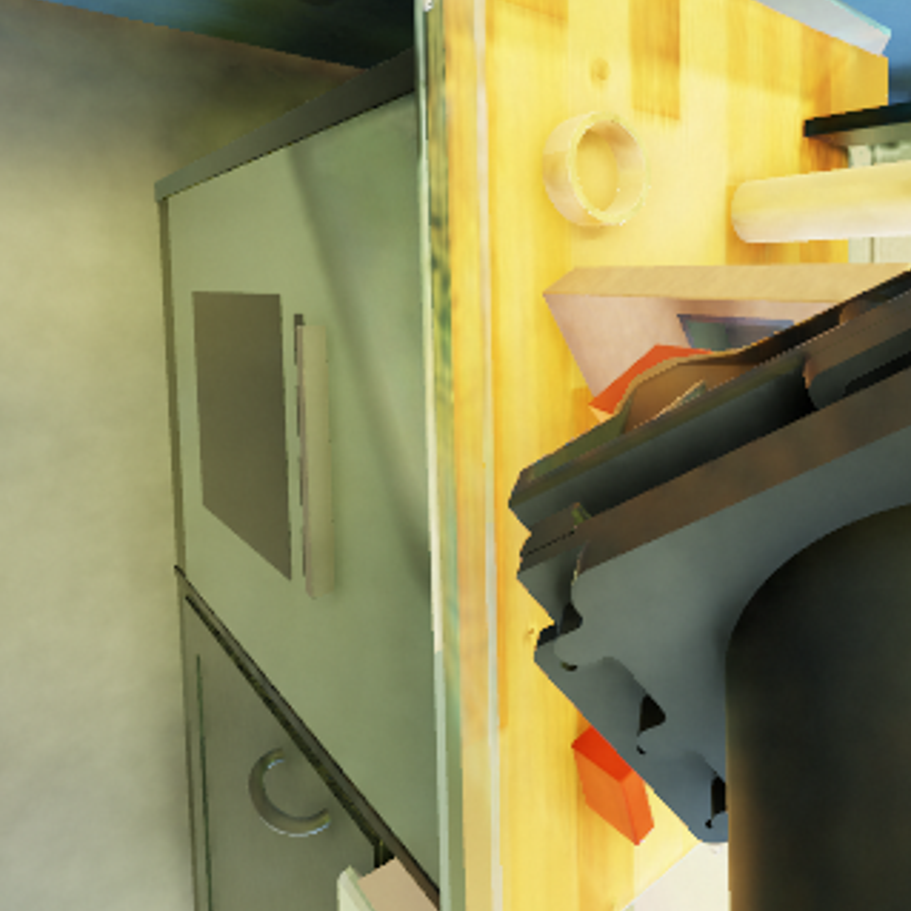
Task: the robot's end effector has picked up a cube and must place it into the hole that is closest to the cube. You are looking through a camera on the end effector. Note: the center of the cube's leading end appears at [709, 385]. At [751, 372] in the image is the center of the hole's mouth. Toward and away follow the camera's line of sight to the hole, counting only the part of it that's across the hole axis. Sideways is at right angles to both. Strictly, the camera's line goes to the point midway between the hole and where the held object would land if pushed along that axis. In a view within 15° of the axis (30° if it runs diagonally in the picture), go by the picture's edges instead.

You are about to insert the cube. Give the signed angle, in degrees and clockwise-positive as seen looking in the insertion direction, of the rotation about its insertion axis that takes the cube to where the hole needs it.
+11.2°

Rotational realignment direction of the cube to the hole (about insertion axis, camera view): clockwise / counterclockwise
clockwise

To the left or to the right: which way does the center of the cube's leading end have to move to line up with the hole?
right

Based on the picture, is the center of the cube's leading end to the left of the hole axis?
yes

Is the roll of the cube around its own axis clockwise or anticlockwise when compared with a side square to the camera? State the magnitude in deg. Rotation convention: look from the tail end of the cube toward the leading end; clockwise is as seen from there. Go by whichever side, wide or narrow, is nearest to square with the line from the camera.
clockwise, 25.9 degrees

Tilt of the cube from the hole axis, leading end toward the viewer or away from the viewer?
toward

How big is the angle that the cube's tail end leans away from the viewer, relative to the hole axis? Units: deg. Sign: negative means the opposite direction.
15.1

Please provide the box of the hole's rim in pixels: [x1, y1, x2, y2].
[685, 320, 820, 426]

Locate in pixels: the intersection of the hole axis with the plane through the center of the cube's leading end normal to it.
[729, 396]

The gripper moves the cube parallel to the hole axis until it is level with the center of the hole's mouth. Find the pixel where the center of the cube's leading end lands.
[731, 362]
